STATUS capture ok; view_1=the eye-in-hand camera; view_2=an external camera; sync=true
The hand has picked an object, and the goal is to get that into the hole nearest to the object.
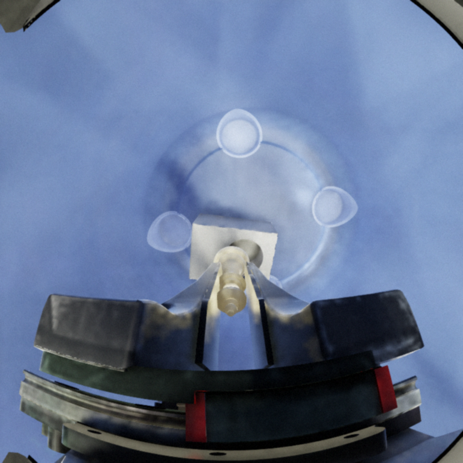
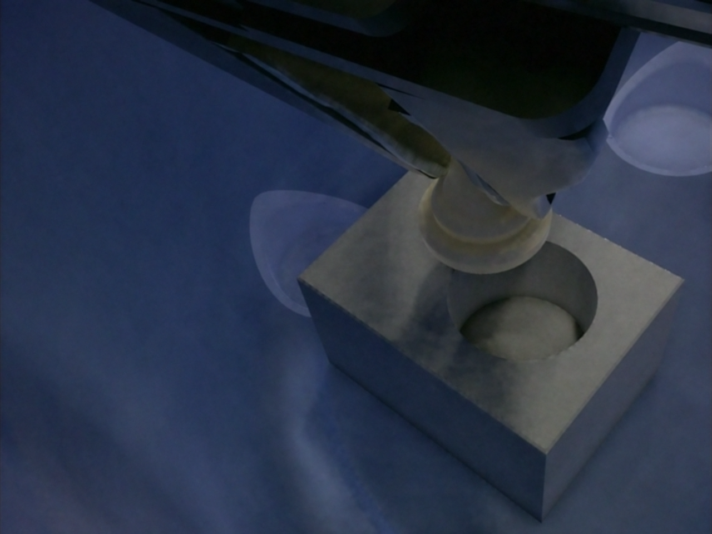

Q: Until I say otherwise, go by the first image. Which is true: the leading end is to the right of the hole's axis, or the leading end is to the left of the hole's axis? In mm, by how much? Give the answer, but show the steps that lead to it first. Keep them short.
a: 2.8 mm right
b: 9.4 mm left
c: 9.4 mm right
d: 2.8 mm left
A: Leading end at (231, 262), hole at (243, 257)
Gap along the axis ≈ 15.9 mm
Pushed straight in, it lands at (231, 254)
Its miss has a component of 12.0 px to the left
Scale that way ≈ 1.27 px/mm
Offset = 12.0 / 1.27 = 9.4 mm
Final answer: b
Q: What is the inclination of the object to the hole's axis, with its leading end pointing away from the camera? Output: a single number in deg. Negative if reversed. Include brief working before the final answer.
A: Leading end at (231, 262)
50 mm back along its center line: (230, 301)
If it were straight, that would be at (230, 300)
The difference has a component of 1.2 px further from the camera
At about 1.57 px/mm, that's 1.2 / 1.57 = 0.8 mm
Its rear end leans asin(0.8 / 50) = 1° that way, so its leading end points nearer to the camera
Final answer: -1
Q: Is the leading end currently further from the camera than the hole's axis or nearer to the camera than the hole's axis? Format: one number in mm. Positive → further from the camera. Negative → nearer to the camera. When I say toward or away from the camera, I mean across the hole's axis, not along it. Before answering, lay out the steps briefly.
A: The first image: leading end at (231, 262), hole at (243, 257)
The second image: leading end at (484, 221), hole at (521, 295)
Let g be the gap along the axis, d the offset away from the first image's camera, and s the offset to the right in the first image
s ≈ -9.5 mm
In the first image it looks 2.6 mm out along the axis: 0.38 g + 0.92 d + 0.06 s = 2.6
In the second image it looks 14.6 mm out along the axis: 0.56 g - 0.75 d - 0.36 s = 14.6
Solving: g = 15.8 mm, d = -3.1 mm
Final answer: -3.1
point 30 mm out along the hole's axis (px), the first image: (245, 274)
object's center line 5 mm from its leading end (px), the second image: (483, 205)
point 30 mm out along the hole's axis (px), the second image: (521, 201)
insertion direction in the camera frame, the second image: [0.17, 0.58, 0.79]
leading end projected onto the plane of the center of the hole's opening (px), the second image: (486, 268)
